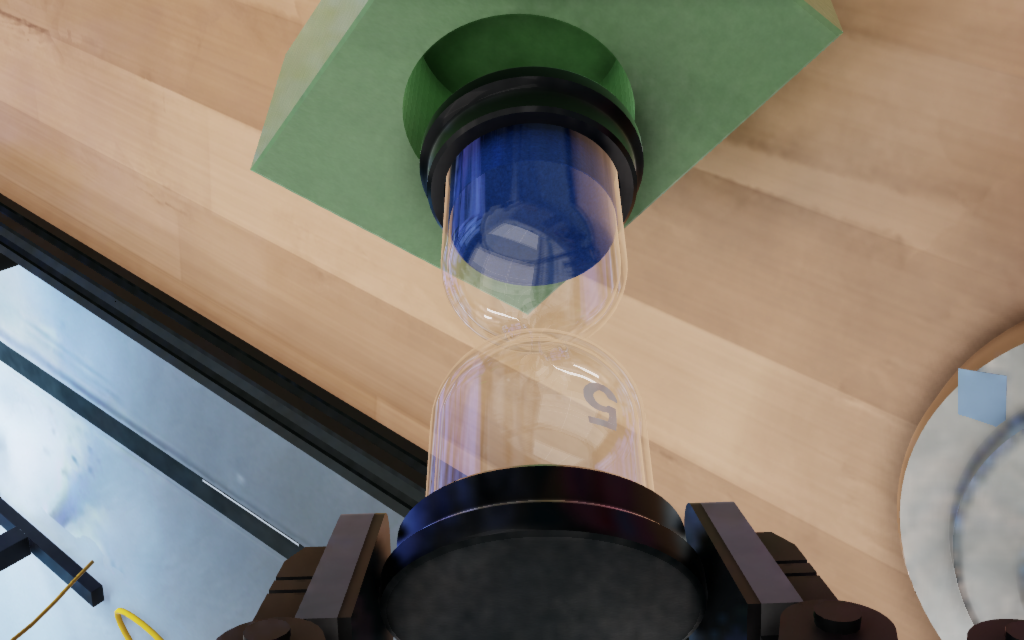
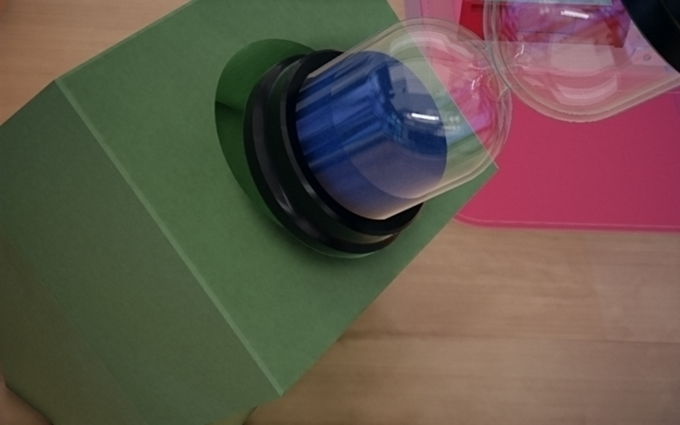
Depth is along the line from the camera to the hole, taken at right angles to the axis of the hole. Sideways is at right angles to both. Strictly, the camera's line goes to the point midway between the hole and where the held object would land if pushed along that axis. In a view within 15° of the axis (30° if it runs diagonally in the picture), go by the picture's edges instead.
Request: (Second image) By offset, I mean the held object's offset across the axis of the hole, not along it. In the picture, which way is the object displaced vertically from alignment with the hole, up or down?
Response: Down
